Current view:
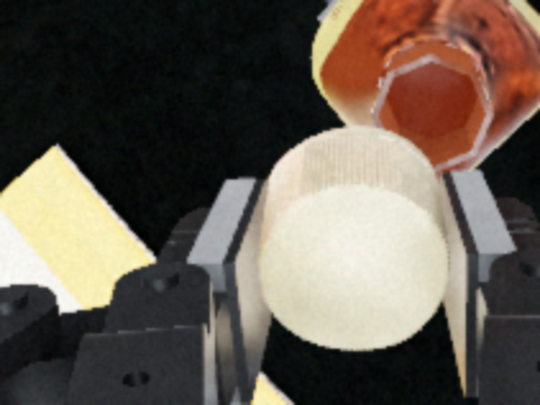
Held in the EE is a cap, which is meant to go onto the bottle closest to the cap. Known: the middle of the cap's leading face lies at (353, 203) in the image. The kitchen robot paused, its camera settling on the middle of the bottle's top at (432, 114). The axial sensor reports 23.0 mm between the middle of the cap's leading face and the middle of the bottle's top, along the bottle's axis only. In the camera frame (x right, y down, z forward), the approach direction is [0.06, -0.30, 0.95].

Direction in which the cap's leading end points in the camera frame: [-0.03, -0.38, 0.93]
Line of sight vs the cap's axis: 25°
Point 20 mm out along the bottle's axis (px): (431, 140)
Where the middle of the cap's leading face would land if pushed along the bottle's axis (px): (364, 165)

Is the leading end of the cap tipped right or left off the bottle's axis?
Left

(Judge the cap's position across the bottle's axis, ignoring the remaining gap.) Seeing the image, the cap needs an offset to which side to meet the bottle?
The right

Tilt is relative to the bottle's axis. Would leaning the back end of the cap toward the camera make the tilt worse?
No

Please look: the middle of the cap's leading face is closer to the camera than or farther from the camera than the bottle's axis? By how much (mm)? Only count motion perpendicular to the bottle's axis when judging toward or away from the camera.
Farther, 13.0 mm

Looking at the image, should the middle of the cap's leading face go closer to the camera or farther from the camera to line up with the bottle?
Closer
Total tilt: 7°
